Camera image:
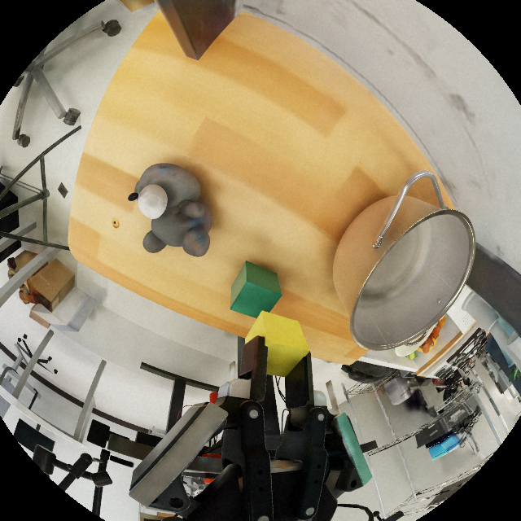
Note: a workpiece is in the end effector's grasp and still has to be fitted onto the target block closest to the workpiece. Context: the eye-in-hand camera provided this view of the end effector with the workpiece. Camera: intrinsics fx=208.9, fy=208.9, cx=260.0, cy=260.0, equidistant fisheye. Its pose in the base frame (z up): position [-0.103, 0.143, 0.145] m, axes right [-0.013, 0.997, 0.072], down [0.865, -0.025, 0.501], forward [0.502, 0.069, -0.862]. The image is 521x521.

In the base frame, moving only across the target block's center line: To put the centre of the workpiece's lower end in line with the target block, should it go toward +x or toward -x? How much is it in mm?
-x, 12 mm
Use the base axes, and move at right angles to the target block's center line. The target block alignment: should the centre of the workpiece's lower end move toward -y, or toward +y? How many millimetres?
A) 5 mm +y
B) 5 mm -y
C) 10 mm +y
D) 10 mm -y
D
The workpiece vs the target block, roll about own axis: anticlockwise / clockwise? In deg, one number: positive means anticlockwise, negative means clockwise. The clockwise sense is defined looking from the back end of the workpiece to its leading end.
+2
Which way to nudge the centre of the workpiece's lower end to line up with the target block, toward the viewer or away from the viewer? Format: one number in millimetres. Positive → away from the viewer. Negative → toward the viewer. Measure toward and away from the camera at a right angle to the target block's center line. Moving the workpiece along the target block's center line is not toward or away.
-13
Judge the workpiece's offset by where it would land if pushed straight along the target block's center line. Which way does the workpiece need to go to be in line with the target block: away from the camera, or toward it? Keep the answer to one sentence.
It needs to go toward the camera.
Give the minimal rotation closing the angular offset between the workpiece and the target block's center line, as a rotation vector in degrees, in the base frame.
[2, 6, 0]
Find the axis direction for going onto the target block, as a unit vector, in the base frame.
[0.00, 0.00, -1.00]
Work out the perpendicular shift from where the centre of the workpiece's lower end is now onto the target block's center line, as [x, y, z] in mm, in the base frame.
[-11.8, -10.1, 0.0]
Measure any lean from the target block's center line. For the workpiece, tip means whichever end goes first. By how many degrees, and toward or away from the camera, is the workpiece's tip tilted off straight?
6 degrees, away from the camera.
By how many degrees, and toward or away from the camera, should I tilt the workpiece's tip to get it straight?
6 degrees, toward the camera.
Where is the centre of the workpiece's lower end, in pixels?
(271, 330)
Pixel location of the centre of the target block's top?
(255, 302)
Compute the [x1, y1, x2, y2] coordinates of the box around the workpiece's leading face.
[244, 309, 298, 347]
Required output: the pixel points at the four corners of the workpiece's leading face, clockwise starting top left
(261, 309), (298, 320), (279, 347), (244, 338)
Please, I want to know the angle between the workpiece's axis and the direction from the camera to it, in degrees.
44°
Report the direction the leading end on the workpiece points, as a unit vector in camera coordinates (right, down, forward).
[-0.10, -0.40, 0.91]
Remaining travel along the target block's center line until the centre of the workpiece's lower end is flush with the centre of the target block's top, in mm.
17 mm
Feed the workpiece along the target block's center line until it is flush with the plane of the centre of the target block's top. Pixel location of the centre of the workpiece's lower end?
(268, 313)
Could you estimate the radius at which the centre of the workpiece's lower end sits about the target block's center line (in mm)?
16 mm
